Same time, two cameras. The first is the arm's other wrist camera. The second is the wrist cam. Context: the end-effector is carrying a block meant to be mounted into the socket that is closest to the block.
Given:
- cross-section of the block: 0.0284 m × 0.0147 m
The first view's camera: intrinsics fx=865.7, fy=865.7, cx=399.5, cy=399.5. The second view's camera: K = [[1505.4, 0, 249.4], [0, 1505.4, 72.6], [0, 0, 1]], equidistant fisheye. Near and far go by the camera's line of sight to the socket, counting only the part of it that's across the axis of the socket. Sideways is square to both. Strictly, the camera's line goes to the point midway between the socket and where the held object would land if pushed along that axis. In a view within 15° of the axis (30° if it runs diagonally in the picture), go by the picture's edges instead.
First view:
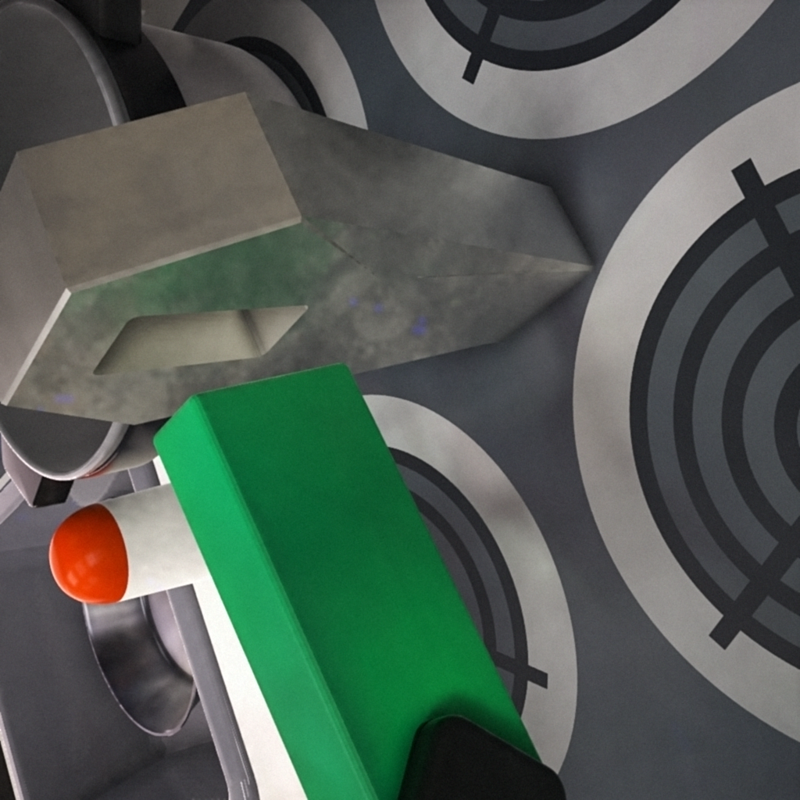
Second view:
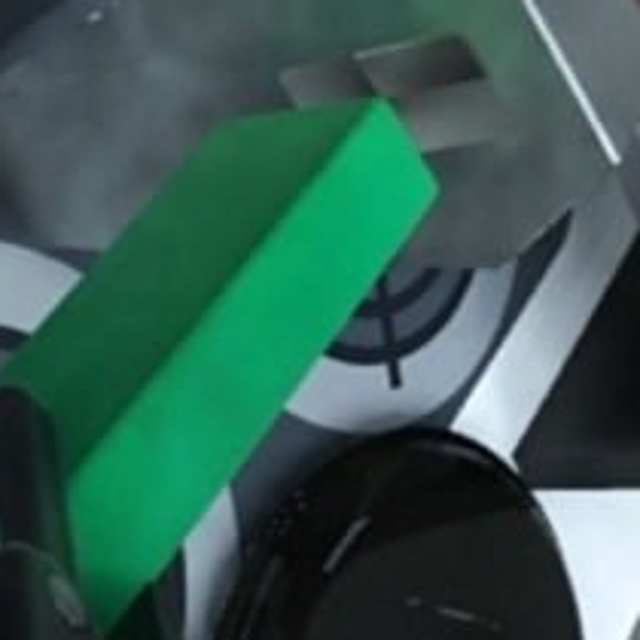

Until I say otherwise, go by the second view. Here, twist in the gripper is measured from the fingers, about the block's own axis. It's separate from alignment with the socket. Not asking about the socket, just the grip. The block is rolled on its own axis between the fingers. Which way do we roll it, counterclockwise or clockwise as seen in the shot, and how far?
Counterclockwise, 3.4°

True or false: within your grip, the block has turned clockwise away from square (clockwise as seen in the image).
True

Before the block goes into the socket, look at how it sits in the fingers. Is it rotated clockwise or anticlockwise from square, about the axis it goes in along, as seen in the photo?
It's rotated clockwise from square.

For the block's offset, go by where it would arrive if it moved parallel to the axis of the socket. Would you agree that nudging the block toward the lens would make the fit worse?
No

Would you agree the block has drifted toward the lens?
No

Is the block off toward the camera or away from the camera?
away from the camera

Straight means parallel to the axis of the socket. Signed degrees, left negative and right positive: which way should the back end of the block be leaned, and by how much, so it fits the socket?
+3.2°

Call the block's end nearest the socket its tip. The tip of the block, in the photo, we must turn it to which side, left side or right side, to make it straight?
left

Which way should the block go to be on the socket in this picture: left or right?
right

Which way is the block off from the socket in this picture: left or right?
left

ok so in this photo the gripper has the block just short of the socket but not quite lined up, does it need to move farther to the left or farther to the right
farther to the right

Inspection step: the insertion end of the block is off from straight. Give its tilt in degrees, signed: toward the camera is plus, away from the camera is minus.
2.5°

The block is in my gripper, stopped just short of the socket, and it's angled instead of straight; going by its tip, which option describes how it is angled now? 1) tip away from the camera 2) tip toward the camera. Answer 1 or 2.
2

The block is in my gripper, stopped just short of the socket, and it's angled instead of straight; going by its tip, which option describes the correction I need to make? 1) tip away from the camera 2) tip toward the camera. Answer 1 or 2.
1
